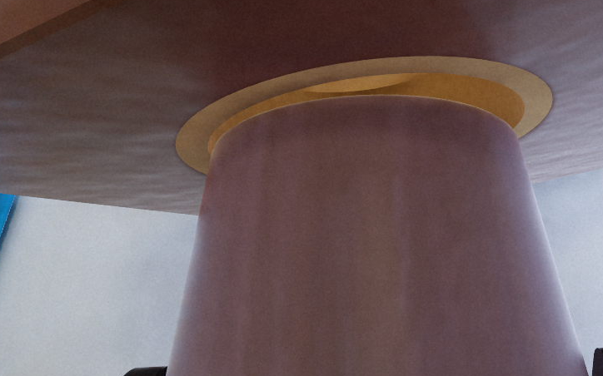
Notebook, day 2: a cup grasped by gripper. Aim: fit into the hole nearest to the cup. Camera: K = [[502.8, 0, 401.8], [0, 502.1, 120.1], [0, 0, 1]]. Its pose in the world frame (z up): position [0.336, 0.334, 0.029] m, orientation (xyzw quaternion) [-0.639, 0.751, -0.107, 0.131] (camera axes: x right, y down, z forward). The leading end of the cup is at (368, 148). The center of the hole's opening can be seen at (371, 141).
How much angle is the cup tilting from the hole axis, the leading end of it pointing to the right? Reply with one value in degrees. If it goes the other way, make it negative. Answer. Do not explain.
5
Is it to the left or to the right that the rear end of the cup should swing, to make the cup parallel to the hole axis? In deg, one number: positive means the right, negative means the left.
5
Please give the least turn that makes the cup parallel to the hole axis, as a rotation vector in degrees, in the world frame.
[0, -1, 5]
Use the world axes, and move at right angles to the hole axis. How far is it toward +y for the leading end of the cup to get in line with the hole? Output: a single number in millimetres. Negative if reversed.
-0.4
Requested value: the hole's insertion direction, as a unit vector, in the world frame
[1.00, 0.00, 0.00]
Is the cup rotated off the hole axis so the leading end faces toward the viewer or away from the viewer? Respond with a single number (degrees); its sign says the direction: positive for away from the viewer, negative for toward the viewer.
1
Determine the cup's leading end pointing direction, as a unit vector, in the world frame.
[1.00, -0.08, -0.02]
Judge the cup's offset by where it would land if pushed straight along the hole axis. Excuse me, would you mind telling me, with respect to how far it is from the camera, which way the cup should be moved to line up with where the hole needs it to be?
Farther from the camera
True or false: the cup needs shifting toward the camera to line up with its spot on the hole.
False
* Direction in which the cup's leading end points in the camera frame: [-0.07, -0.93, 0.35]
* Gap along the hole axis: 3.2 mm
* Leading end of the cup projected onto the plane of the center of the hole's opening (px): (366, 133)
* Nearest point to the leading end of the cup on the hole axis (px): (373, 155)
